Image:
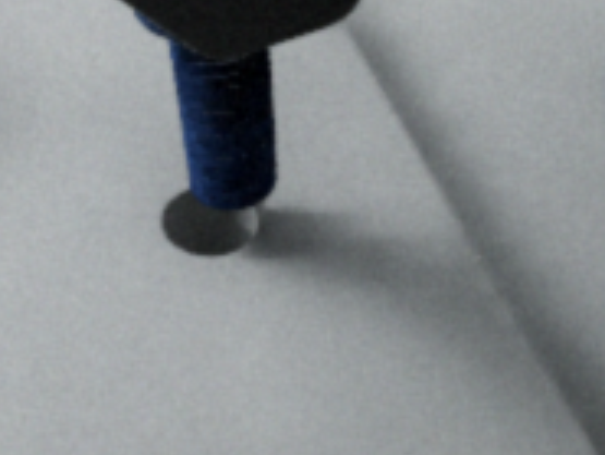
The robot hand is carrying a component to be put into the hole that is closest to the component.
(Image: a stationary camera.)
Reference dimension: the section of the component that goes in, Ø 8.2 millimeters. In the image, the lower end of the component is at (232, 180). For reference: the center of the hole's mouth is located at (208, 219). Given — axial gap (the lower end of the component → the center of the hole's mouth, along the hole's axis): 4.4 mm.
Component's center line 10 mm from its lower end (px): (225, 99)
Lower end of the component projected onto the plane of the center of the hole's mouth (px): (232, 212)
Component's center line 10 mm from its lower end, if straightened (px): (234, 99)
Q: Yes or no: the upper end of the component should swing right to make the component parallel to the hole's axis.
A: Yes
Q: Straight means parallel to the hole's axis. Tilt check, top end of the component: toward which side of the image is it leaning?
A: Left
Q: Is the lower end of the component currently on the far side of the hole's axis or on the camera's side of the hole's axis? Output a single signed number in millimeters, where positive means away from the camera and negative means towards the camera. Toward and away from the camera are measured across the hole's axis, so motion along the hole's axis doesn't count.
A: 1.0
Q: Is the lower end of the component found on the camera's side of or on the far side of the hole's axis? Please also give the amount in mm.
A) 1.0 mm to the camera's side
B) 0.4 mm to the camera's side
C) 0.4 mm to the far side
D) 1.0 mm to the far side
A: D
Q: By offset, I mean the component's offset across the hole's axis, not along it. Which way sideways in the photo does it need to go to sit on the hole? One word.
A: left
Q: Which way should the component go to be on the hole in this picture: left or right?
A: left
